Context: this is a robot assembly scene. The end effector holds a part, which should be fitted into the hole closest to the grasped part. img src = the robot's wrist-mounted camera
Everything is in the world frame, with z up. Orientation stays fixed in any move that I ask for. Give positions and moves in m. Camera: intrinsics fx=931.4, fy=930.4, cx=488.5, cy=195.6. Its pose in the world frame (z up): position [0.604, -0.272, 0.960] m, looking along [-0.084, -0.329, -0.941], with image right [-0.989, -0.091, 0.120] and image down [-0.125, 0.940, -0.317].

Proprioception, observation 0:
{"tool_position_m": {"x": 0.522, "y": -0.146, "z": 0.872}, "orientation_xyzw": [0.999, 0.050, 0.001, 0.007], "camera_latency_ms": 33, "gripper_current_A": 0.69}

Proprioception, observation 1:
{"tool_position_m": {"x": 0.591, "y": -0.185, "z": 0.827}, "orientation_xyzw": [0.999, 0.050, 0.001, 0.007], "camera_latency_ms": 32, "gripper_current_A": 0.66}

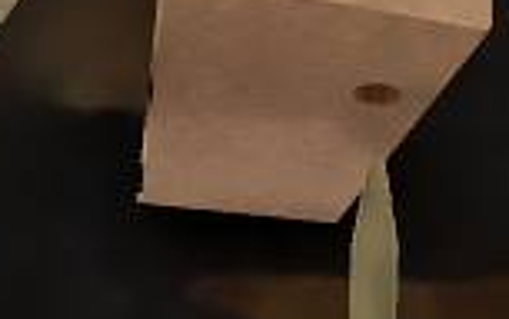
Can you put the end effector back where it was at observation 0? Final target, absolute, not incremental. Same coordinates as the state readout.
{"x": 0.522, "y": -0.146, "z": 0.872}

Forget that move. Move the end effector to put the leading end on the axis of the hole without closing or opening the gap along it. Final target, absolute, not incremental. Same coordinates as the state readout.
{"x": 0.591, "y": -0.185, "z": 0.822}
